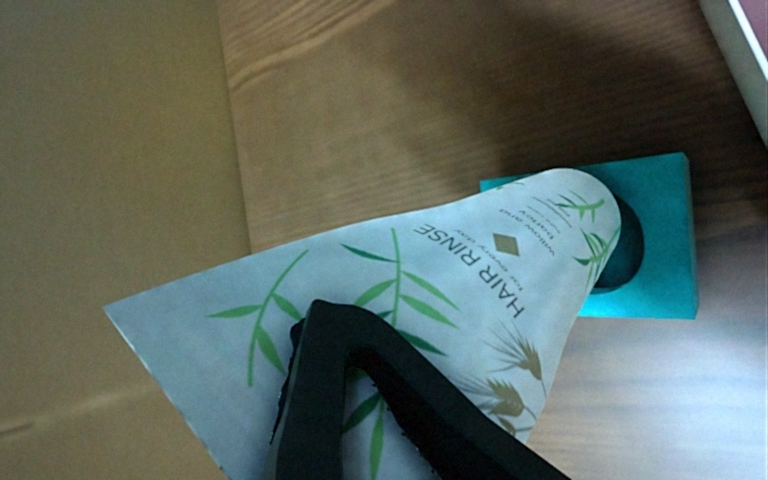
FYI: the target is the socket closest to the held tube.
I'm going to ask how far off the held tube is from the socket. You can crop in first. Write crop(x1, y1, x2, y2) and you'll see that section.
crop(290, 0, 680, 390)
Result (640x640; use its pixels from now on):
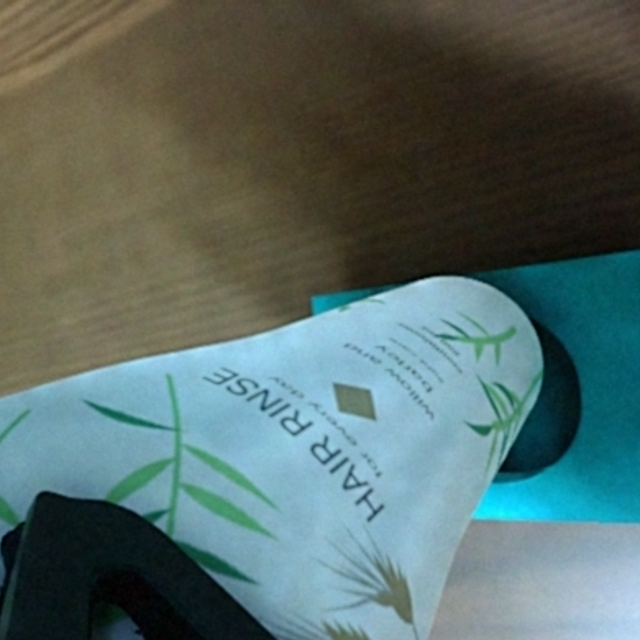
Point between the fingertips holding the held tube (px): (58,540)
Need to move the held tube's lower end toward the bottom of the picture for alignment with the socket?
Yes
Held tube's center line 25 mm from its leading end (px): (420,383)
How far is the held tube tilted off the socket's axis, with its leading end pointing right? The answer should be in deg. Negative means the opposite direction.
0.8
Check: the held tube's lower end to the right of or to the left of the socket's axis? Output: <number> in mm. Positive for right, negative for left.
-7.1
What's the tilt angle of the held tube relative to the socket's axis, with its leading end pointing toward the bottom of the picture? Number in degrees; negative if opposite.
-11.4
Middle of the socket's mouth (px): (481,395)
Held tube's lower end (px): (449,362)
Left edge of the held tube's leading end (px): (365,361)
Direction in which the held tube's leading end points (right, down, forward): [0.59, -0.24, 0.77]
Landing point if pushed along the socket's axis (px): (456,362)
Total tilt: 11.4 deg
